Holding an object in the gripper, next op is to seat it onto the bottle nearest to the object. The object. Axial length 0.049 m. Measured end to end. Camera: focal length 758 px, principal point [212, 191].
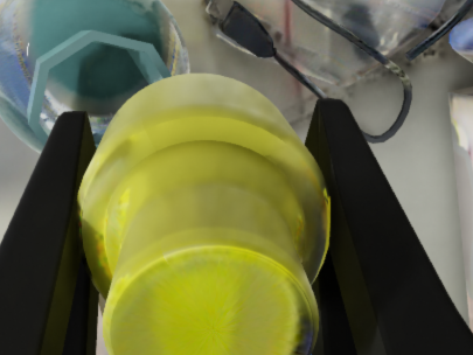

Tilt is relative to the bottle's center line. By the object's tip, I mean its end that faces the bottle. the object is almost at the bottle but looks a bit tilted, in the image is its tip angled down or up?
its tip is angled up.
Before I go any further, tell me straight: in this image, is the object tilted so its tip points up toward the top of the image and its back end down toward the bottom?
Yes
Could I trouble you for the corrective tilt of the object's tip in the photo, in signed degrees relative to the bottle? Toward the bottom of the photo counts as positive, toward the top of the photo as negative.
+4°
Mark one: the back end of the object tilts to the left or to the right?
left
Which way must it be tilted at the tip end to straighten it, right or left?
left
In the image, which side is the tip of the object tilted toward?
Right
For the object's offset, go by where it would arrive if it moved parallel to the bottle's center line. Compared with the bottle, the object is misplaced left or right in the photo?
Right
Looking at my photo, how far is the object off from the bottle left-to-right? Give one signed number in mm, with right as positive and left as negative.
+11 mm
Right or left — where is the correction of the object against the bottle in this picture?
Left
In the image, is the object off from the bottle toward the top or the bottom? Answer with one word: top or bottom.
bottom
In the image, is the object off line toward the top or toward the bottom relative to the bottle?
Toward the bottom
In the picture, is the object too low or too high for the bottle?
It's too low in the picture.
